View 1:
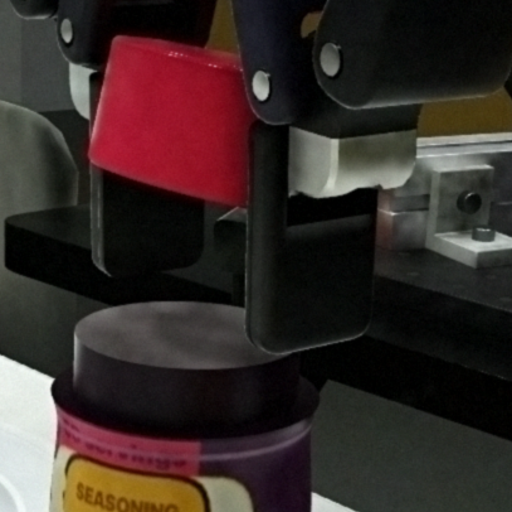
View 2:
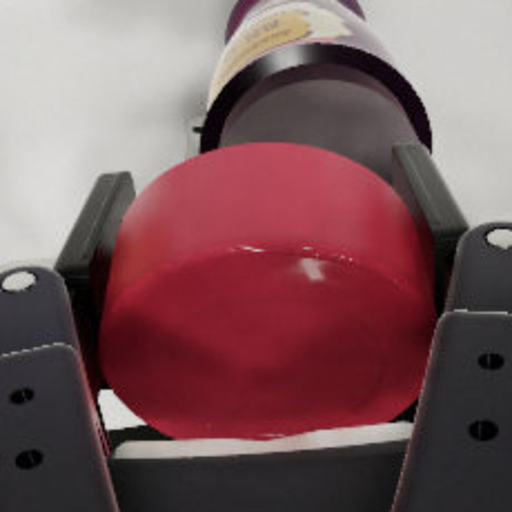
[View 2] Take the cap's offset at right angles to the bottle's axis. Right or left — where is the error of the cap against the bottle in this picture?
Left

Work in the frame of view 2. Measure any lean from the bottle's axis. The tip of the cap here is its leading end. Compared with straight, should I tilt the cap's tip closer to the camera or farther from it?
Farther from the camera.

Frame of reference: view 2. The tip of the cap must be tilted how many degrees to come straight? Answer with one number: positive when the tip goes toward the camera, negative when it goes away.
-11°
